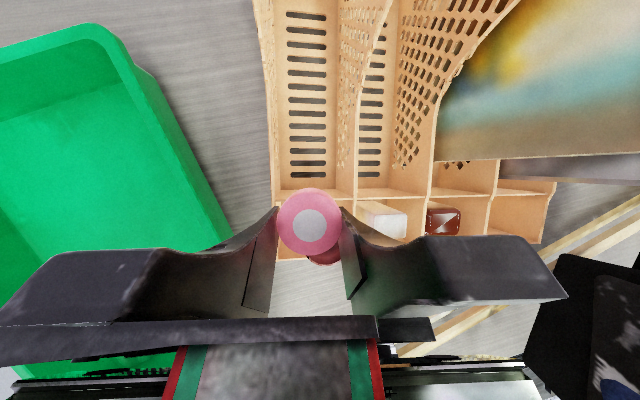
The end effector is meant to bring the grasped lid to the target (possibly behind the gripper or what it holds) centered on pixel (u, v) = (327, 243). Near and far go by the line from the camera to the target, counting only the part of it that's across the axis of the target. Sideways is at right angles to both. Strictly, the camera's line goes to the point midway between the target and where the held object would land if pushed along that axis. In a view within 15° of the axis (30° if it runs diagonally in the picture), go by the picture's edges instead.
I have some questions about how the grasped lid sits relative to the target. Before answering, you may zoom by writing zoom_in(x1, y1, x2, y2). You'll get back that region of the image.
zoom_in(230, 110, 420, 300)
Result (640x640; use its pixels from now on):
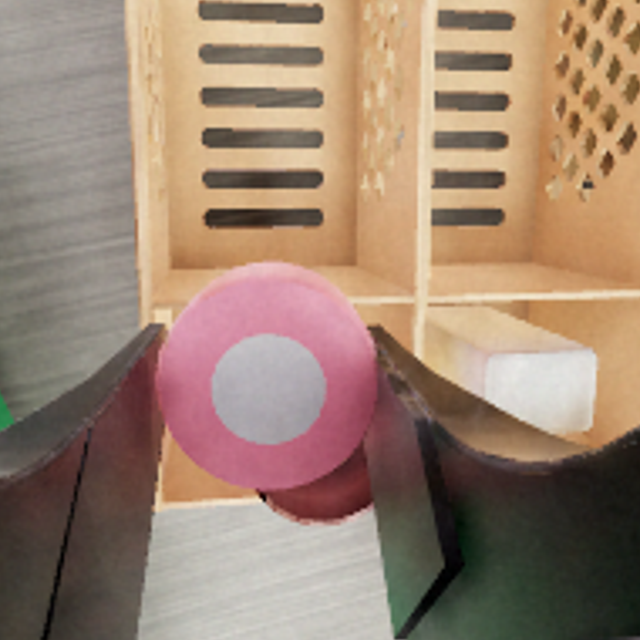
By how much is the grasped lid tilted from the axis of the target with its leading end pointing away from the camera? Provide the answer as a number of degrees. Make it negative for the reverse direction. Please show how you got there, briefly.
Leading end at (271, 357)
20 mm back along its center line: (269, 382)
If it were straight, that would be at (280, 382)
The difference has a component of 4.0 px toward the camera
At about 4.81 px/mm, that's 4.0 / 4.81 = 0.8 mm
Its tail end leans asin(0.8 / 20) = 2° that way, so its leading end points away from the camera
So: 2
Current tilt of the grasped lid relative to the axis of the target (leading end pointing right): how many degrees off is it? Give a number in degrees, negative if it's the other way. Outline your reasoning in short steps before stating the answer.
Leading end at (271, 357)
20 mm back along its center line: (269, 382)
If it were straight, that would be at (280, 382)
The difference has a component of 10.2 px left
At about 5.04 px/mm, that's 10.2 / 5.04 = 2.0 mm
Its tail end leans asin(2.0 / 20) = 6° that way, so its leading end points right
So: 6
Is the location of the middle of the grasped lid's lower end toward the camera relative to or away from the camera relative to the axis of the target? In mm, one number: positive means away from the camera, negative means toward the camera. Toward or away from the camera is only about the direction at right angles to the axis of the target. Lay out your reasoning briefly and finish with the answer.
Leading end at (271, 357), target at (327, 450)
Gap along the axis ≈ 6.8 mm
Pushed straight on, it lands at (268, 350)
Its miss has a component of 114.4 px toward the camera
Scale that way ≈ 3.86 px/mm
Offset = 114.4 / 3.86 = 29.6 mm
So: -29.6
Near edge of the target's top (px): (297, 376)
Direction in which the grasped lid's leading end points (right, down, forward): [-0.03, -0.16, 0.99]
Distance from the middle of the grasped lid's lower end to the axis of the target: 29.9 mm
